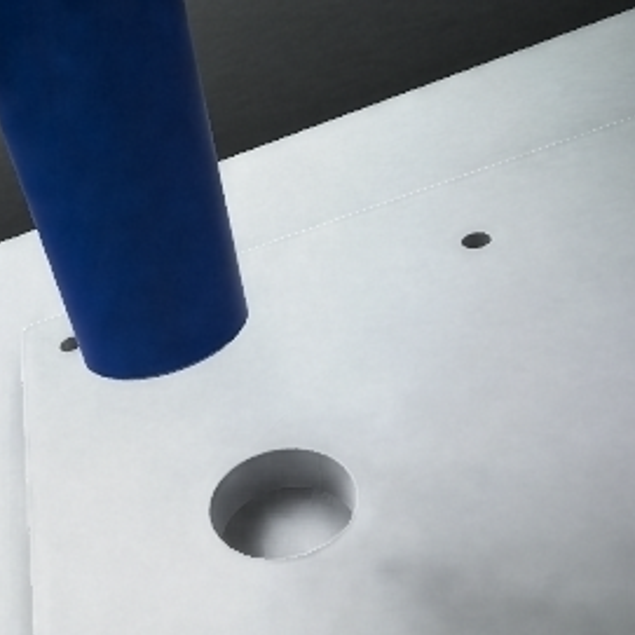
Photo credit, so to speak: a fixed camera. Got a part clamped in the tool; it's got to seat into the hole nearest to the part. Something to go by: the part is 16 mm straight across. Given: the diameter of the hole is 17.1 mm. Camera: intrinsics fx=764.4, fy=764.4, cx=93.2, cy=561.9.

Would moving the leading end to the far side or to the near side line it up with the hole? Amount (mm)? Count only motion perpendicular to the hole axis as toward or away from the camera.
Far side, 0.5 mm
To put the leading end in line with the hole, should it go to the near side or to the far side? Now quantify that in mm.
Far side, 0.5 mm
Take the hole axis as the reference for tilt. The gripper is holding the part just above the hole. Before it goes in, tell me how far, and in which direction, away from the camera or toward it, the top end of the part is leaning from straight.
12 degrees, away from the camera
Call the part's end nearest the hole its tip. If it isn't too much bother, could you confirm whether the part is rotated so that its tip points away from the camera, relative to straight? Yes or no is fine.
No
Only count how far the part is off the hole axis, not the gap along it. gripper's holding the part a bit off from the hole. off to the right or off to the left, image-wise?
to the left
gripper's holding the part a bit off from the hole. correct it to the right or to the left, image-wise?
to the right
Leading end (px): (165, 338)
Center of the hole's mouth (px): (280, 500)
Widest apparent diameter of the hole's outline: 147 px
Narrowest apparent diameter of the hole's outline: 108 px
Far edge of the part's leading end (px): (160, 306)
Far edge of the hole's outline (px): (266, 451)
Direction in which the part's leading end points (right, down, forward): [0.31, 0.73, 0.60]
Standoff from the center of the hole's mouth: 27.5 mm
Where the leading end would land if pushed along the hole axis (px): (219, 519)
